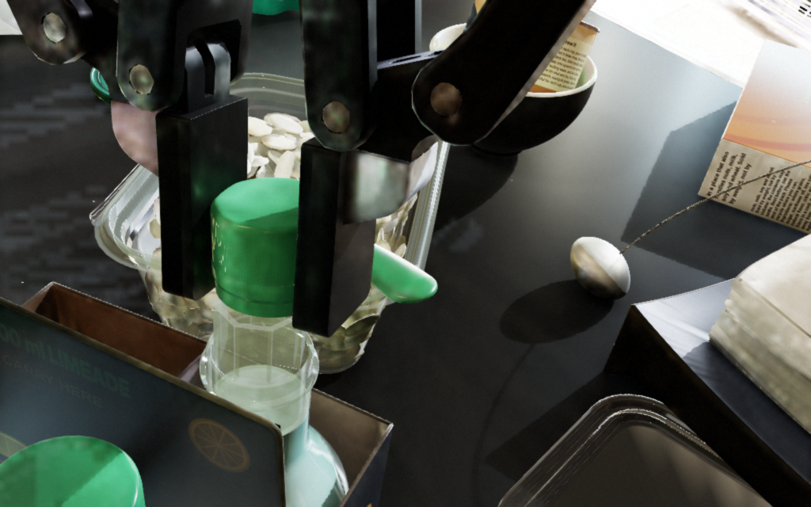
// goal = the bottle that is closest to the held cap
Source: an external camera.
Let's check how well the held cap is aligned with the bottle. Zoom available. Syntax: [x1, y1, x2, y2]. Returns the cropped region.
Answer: [140, 170, 380, 410]
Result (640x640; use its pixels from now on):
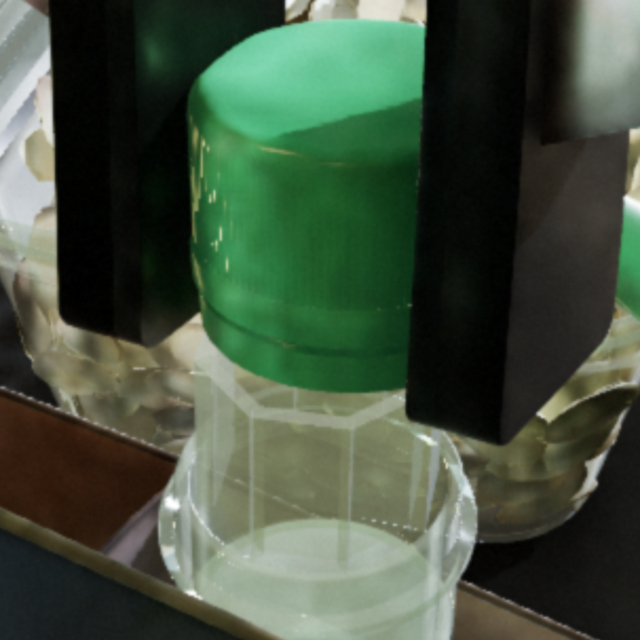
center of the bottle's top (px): (323, 343)
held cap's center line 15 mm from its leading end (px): (356, 138)
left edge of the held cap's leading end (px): (200, 308)
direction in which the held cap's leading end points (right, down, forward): [-0.07, 0.87, 0.50]
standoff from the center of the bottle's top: 3.8 mm

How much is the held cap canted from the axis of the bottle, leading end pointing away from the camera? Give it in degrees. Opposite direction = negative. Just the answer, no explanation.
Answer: -8.0

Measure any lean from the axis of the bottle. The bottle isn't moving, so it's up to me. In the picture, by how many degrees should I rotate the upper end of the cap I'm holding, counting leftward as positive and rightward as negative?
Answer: -2.5°

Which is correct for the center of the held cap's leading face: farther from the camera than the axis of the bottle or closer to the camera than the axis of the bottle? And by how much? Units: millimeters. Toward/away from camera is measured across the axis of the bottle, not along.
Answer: farther, 0.2 mm

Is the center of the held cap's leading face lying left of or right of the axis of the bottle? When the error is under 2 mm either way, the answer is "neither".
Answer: right

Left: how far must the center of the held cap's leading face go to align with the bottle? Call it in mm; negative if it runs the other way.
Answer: 2.7
